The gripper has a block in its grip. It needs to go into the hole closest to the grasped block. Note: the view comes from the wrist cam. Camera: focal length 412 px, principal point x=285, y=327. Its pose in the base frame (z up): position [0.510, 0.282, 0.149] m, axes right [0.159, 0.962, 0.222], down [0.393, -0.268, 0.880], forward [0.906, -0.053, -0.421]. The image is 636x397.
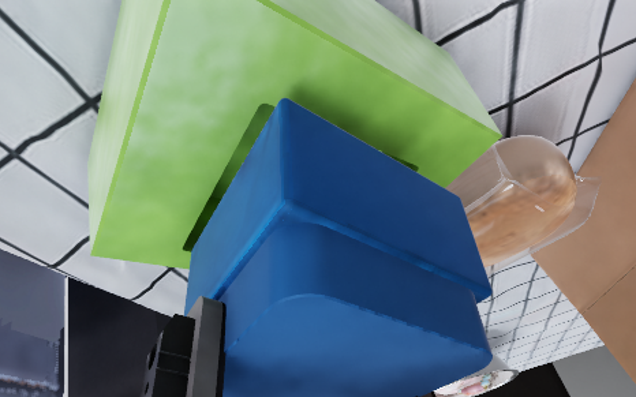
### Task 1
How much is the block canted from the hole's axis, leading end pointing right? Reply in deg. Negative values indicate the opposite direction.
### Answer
10
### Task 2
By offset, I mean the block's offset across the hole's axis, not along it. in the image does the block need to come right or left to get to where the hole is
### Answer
left
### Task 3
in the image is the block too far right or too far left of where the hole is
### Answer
too far right
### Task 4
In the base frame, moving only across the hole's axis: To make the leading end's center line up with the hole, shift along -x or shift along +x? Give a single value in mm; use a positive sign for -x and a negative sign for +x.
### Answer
-10.3
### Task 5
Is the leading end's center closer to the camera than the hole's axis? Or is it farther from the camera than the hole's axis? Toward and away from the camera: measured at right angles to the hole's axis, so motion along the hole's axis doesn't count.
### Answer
Closer
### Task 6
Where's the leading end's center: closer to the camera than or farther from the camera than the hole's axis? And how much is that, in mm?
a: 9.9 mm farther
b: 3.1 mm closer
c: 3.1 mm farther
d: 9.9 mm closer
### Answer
d
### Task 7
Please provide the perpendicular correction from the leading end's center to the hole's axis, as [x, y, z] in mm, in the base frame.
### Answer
[10.3, -4.3, 0.0]
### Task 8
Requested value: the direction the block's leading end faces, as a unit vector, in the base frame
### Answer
[0.12, 0.18, -0.98]
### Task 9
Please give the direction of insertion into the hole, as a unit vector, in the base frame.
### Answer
[0.00, 0.00, -1.00]
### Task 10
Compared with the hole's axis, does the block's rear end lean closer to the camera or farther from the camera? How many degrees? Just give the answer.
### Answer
Closer, 8°
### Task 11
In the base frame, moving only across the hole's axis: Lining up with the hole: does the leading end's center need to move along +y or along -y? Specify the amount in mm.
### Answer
-y, 4.3 mm
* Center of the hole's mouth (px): x=296, y=210
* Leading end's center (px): x=317, y=225
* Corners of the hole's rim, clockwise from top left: x=261, y=101, x=420, y=167, x=316, y=272, x=180, y=250
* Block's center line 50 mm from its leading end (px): x=329, y=363
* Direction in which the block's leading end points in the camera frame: [-0.02, -0.86, 0.51]
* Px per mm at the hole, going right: 2.7
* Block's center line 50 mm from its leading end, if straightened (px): x=363, y=365
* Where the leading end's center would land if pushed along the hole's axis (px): x=304, y=187
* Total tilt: 13°
